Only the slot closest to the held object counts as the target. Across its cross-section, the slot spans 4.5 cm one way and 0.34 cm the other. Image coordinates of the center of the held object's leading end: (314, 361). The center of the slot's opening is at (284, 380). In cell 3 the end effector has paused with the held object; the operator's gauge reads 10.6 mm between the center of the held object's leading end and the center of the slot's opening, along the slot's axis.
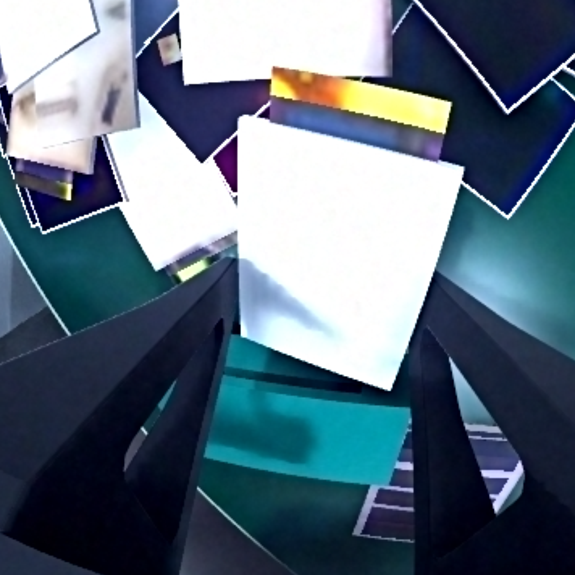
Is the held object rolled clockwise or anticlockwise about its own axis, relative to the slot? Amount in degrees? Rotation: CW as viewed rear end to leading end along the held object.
clockwise, 12°

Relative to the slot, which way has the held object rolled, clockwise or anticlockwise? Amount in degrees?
clockwise, 12°

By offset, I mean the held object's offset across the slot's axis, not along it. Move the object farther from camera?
Yes

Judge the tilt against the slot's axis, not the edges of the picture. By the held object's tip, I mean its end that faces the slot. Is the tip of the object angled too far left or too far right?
Too far left

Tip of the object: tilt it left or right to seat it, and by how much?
Right by 7°

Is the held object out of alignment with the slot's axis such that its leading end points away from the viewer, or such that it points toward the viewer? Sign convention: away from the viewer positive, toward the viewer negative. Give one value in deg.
1

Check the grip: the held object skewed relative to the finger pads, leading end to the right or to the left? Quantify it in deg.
0°

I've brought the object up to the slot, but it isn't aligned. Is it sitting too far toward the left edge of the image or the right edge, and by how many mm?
The right edge, 8.7 mm

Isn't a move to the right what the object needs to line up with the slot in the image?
No

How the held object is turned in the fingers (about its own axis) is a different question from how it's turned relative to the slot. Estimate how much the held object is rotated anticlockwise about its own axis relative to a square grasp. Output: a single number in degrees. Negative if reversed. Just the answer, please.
-19

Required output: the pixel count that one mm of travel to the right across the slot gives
3.4

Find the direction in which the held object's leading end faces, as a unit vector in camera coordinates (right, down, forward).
[-0.09, 0.83, 0.55]

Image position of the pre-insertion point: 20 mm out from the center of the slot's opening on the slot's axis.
(279, 335)

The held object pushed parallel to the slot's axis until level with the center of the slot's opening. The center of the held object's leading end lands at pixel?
(315, 383)

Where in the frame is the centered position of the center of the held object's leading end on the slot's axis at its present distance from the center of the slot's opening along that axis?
(282, 357)

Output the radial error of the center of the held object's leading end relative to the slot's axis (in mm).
8.9 mm
